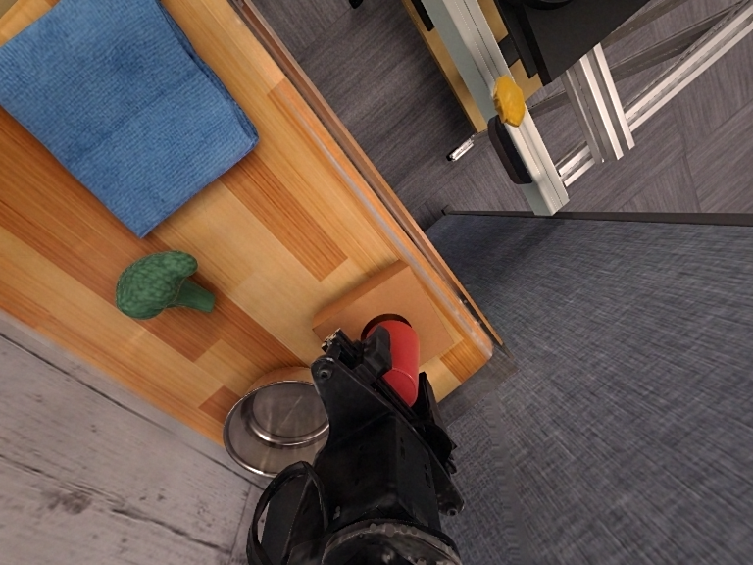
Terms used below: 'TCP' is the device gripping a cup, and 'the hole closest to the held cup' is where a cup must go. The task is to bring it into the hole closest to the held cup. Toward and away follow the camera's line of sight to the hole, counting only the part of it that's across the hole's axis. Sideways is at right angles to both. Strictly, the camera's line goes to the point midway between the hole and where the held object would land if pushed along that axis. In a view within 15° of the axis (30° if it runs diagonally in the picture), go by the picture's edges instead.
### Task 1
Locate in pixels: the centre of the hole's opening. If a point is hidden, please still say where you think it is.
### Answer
(387, 338)
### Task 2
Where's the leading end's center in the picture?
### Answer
(392, 345)
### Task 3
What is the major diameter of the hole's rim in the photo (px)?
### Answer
54
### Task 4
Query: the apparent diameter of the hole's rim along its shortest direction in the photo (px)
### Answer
47
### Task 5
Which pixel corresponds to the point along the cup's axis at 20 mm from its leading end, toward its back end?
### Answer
(391, 359)
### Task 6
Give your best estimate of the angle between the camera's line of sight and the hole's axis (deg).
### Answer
31
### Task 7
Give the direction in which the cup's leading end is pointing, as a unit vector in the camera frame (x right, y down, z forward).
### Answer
[0.09, -0.28, 0.96]
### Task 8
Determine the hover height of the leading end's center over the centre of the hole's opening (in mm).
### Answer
6
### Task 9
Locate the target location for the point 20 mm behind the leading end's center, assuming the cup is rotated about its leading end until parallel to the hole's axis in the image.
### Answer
(398, 359)
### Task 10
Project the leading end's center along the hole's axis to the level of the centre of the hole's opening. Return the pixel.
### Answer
(390, 341)
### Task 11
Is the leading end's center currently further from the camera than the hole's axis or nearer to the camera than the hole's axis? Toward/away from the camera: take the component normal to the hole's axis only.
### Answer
Further
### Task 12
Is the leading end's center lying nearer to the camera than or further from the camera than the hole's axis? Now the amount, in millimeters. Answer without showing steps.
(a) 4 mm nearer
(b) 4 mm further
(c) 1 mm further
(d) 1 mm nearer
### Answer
b
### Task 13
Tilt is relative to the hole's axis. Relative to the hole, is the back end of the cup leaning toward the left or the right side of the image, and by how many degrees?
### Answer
Toward the left side, 14 degrees
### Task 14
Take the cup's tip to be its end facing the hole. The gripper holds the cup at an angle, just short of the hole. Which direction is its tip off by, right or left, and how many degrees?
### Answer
Right, 14 degrees
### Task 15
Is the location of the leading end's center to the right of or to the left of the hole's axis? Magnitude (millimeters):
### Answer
1 mm right
